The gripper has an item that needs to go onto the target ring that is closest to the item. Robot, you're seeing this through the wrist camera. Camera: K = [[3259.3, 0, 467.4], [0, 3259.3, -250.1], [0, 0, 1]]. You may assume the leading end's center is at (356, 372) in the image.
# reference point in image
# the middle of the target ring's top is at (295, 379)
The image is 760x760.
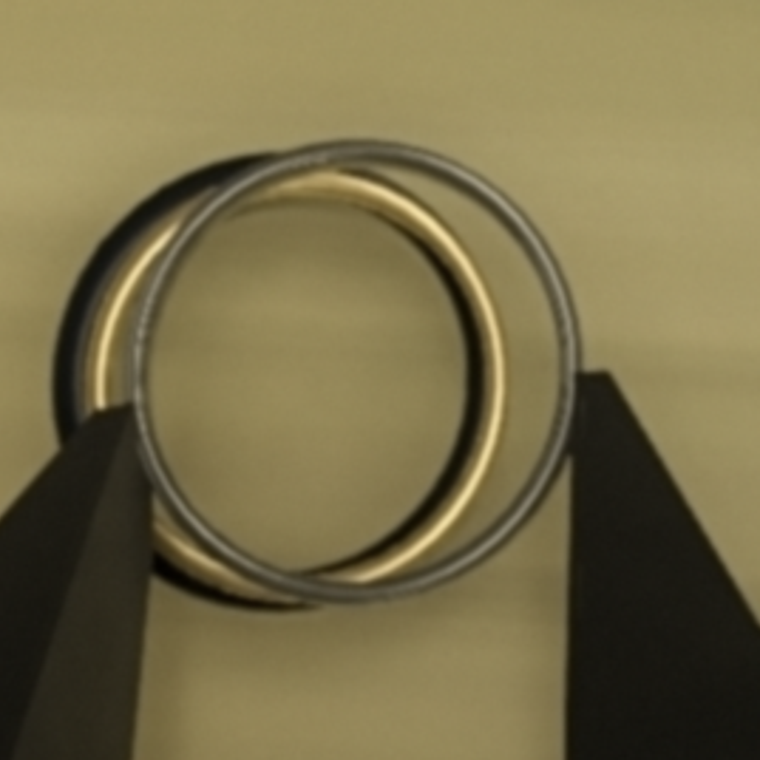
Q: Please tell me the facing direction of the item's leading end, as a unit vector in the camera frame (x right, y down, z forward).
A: [0.07, 0.31, 0.95]
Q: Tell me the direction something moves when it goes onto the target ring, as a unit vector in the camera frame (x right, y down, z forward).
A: [0.06, 0.29, 0.96]
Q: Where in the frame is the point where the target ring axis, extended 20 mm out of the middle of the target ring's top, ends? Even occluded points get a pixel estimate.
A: (245, 332)
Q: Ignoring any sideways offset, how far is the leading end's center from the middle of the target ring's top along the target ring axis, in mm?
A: Can't tell exactly when looking along the axis: probably 10 to 28 mm. A look from the side would help.
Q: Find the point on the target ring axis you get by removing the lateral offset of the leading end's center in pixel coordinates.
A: (264, 350)
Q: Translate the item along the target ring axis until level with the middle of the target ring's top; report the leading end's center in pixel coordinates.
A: (380, 400)
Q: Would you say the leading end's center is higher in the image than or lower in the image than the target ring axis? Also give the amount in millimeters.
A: lower, 1.0 mm
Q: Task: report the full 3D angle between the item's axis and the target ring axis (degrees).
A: 1°
